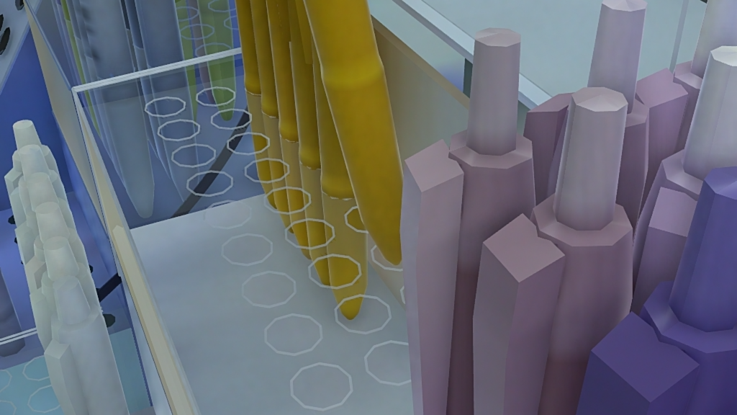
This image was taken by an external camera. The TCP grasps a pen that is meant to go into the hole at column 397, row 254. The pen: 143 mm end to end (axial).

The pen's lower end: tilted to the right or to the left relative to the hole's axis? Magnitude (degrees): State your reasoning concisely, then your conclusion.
Lower end at [396, 262]
50 mm back along its center line: [351, 75]
If it were straight, that would be at [395, 70]
The difference has a component of 44.5 px to the left
At about 4.95 px/mm, that's 44.5 / 4.95 = 9.0 mm
Its top leans asin(9.0 / 50) = 10° that way, so its lower end points to the right
Answer: Right, 10 degrees

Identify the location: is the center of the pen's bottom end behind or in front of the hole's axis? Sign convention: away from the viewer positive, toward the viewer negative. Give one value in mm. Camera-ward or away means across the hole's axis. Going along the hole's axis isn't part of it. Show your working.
Lower end at [396, 262], hole at [397, 254]
Gap along the axis ≈ 2.7 mm
Pushed straight in, it lands at [396, 271]
Its miss has a component of 16.9 px toward the viewer
Scale that way ≈ 2.65 px/mm
Offset = 16.9 / 2.65 = 6.4 mm
Answer: -6.4
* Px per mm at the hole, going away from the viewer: 2.6
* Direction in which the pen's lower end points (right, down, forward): [0.20, 0.79, 0.57]
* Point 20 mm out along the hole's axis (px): [396, 186]
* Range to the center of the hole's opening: 20.9 cm
